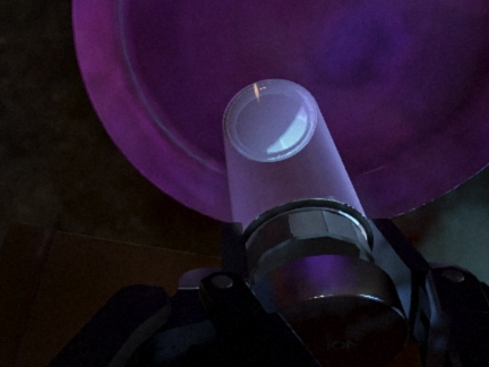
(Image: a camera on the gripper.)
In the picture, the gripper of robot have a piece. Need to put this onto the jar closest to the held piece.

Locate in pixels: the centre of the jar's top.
(312, 278)

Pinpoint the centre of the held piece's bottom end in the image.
(318, 305)

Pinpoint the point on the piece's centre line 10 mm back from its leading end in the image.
(325, 336)

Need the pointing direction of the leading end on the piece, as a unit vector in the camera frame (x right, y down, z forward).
[-0.03, -0.61, 0.79]

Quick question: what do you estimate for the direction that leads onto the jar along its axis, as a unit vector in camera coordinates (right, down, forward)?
[-0.05, -0.58, 0.81]

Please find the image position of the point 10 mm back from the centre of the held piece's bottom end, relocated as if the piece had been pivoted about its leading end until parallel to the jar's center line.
(326, 335)

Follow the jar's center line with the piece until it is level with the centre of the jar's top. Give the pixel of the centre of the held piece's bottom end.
(312, 283)

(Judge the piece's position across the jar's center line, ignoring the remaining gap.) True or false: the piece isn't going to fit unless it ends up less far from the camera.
True

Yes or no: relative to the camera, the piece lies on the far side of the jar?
Yes

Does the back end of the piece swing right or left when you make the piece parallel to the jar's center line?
Right

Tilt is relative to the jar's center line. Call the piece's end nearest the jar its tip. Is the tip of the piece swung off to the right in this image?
Yes.
